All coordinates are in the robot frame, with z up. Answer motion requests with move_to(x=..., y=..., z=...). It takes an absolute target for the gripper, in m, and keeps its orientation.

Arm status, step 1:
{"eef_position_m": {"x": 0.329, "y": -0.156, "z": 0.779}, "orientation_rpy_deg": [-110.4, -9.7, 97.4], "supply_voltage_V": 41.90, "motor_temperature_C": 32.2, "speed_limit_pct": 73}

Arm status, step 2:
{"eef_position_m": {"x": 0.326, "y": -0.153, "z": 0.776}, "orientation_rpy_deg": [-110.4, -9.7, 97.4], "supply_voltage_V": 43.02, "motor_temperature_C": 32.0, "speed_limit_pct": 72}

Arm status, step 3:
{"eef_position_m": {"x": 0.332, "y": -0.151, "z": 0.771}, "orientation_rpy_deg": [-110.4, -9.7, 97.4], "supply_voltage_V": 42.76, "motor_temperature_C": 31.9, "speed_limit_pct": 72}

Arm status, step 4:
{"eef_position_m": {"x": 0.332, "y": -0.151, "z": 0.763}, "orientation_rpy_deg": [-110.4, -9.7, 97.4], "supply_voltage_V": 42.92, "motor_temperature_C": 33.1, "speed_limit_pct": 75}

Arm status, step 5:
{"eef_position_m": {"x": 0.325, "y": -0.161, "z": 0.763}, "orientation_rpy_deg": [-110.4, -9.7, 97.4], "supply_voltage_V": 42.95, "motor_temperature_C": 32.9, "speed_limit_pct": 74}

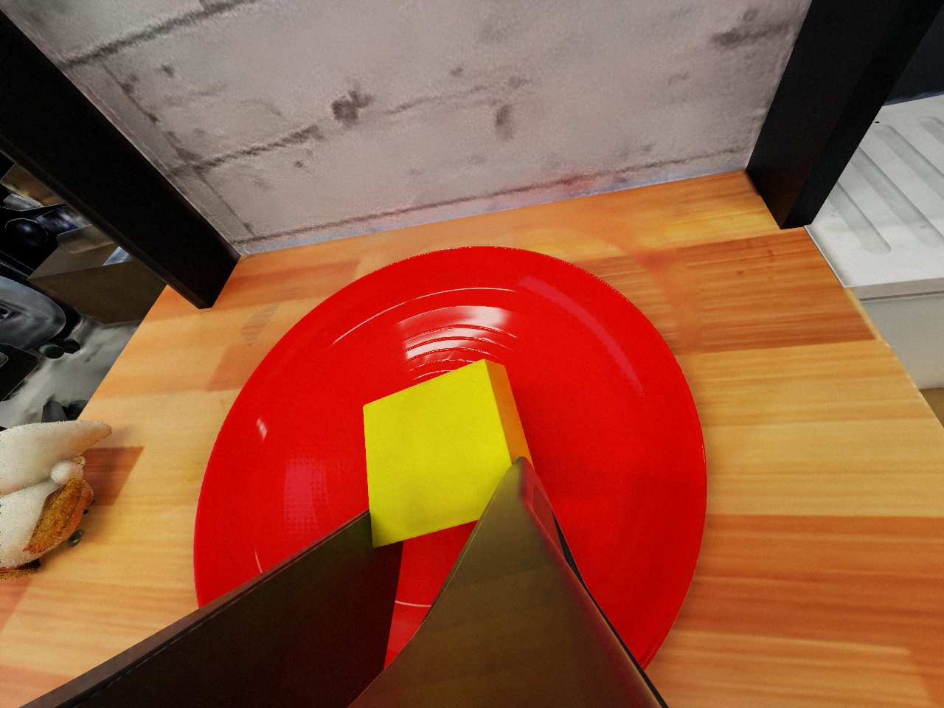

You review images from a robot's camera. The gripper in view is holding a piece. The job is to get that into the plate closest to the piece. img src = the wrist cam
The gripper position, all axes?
{"x": 0.325, "y": -0.161, "z": 0.763}

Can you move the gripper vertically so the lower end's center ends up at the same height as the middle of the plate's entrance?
move_to(x=0.325, y=-0.161, z=0.758)

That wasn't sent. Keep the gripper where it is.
move_to(x=0.325, y=-0.161, z=0.763)

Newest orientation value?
[-110.4, -9.7, 97.4]
